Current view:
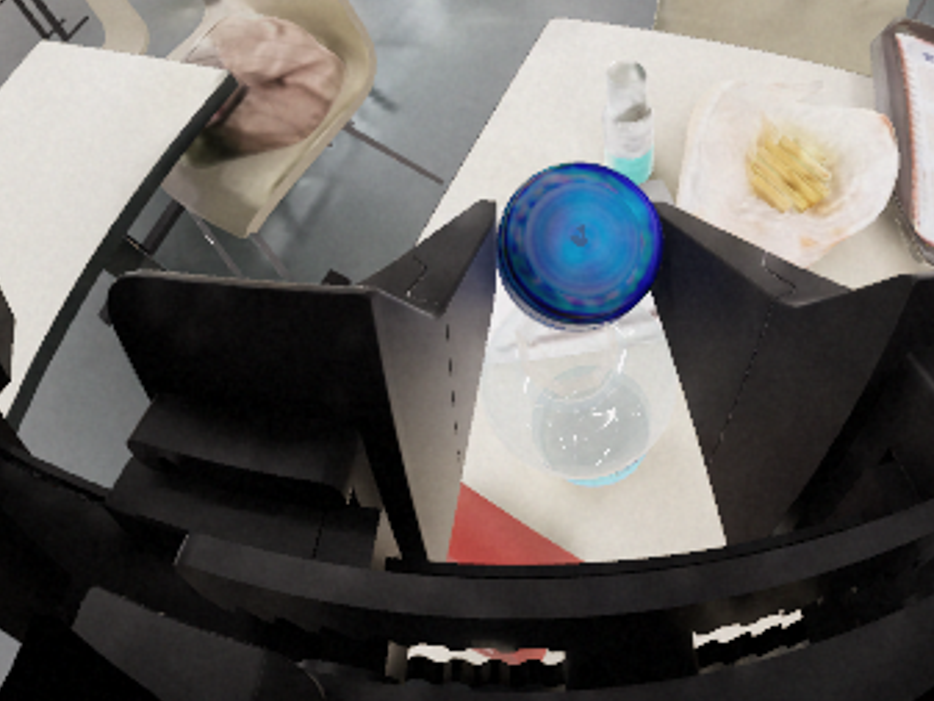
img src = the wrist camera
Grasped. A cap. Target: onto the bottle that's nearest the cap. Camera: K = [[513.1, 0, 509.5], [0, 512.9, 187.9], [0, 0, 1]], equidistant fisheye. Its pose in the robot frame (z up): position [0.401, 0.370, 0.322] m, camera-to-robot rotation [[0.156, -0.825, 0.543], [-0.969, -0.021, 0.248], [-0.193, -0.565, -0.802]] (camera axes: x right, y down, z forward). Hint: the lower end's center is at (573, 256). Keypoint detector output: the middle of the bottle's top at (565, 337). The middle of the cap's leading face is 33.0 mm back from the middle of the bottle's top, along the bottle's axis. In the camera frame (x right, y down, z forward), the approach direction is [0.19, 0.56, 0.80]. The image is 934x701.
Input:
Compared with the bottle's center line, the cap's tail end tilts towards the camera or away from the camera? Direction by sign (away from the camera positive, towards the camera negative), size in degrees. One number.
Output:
-17
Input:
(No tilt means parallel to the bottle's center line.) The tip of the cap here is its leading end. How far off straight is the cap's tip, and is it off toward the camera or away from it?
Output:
17°, away from the camera
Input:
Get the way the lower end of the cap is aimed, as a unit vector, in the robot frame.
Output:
[0.23, 0.23, -0.94]
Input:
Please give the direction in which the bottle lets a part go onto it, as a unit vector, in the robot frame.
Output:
[0.00, 0.00, -1.00]
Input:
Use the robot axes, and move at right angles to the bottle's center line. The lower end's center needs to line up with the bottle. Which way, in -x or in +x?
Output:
-x
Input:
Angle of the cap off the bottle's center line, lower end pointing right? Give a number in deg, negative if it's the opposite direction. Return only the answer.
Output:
-8
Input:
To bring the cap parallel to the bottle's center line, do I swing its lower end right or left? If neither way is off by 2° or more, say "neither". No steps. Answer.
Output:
Right
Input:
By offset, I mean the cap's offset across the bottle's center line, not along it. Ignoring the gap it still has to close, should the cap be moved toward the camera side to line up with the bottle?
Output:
Yes
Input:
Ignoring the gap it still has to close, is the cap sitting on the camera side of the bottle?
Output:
No
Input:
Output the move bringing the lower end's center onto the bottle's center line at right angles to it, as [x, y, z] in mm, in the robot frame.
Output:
[-7.6, 4.0, 0.0]
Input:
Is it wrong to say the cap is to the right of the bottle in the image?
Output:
No
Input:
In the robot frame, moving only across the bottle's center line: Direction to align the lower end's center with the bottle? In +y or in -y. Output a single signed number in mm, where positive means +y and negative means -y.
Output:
4.0
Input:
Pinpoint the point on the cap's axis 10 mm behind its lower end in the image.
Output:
(579, 245)
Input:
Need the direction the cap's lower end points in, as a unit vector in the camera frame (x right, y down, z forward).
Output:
[-0.01, 0.34, 0.94]
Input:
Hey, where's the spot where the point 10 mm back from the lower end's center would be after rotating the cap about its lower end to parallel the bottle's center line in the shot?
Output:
(568, 232)
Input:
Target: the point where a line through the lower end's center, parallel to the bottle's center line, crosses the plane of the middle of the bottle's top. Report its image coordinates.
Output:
(583, 311)
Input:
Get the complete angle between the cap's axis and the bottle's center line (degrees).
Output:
19
